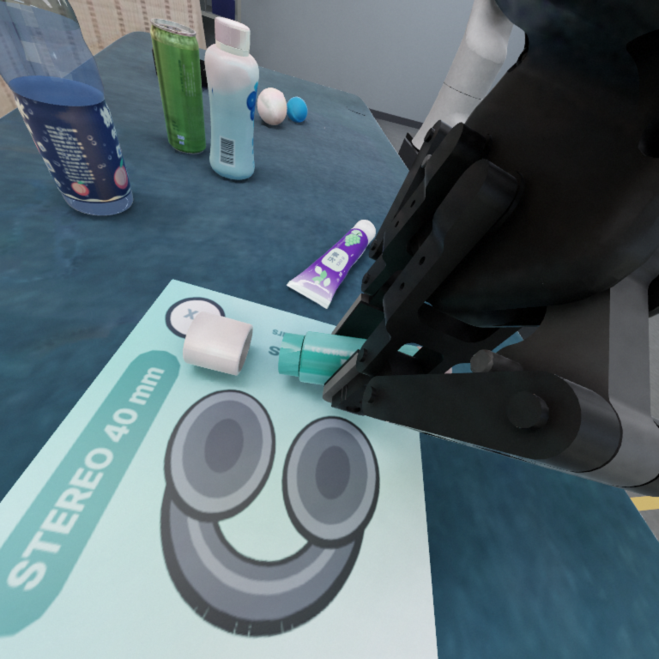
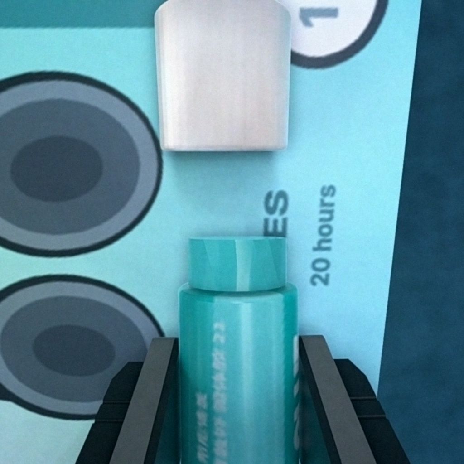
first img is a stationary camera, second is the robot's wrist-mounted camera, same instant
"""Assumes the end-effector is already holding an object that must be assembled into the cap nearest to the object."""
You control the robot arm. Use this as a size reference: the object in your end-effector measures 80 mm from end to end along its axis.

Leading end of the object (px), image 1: (283,353)
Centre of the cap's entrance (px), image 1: (245,350)
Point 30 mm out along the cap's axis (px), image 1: (304,365)
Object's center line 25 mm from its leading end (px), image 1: (332,360)
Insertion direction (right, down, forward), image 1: [-0.95, -0.27, -0.14]
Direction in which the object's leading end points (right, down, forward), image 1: [-0.99, -0.14, 0.02]
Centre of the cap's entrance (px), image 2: (224,150)
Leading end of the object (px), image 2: (237,237)
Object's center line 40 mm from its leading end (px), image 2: (239,421)
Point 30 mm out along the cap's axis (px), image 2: (225,286)
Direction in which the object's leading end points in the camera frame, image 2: [-0.01, -1.00, -0.03]
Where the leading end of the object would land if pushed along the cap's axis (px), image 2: (237,150)
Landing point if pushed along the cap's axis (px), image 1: (247,343)
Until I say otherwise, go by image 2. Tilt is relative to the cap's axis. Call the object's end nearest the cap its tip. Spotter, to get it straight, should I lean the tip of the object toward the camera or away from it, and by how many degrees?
Toward the camera, 12°
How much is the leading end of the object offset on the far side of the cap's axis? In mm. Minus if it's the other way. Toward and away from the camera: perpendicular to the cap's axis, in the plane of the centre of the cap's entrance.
-1.9
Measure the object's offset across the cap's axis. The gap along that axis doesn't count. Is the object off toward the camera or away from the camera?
toward the camera
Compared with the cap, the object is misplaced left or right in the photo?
Right
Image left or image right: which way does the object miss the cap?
Image right
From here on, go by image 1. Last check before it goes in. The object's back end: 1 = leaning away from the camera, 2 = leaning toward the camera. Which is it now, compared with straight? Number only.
2
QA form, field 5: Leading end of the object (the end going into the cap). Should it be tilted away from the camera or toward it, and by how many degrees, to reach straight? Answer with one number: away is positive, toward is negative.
-10°
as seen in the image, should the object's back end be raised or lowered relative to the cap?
it should be lowered.
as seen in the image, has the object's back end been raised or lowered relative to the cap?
it's been raised.
